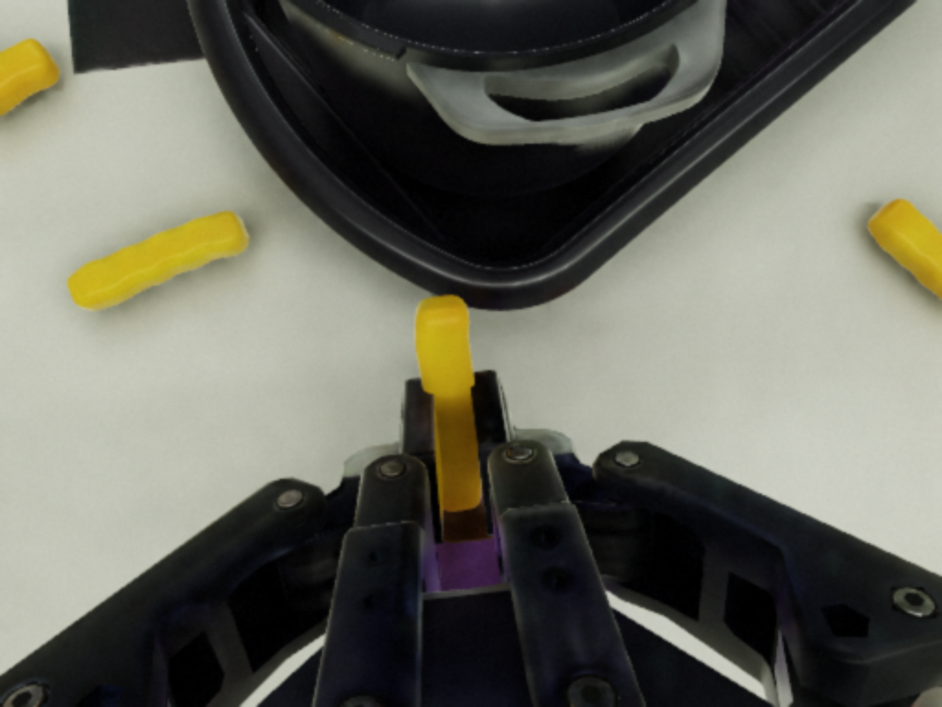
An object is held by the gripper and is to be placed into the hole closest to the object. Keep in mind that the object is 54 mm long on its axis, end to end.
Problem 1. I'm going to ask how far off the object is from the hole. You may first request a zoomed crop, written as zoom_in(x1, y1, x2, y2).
zoom_in(290, 350, 560, 620)
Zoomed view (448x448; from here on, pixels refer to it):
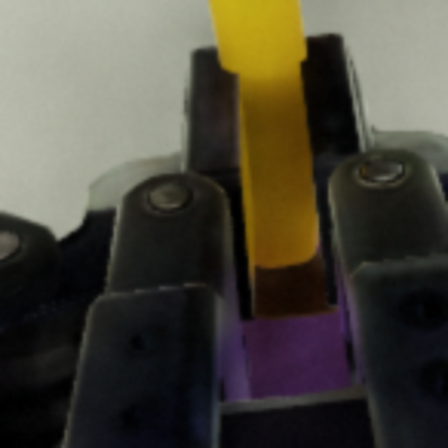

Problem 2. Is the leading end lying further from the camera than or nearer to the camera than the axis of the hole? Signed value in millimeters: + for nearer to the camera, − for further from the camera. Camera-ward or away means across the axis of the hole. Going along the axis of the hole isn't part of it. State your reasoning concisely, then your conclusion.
Leading end at (281, 252), hole at (296, 284)
Gap along the axis ≈ 2.8 mm
Pushed straight in, it lands at (282, 267)
Its miss has a component of 17.8 px further from the camera
Scale that way ≈ 4.09 px/mm
Offset = 17.8 / 4.09 = 4.4 mm
So: -4.4
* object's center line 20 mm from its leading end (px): (270, 138)
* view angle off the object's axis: 54°
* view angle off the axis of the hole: 53°
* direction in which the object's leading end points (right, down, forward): [0.07, 0.91, 0.42]
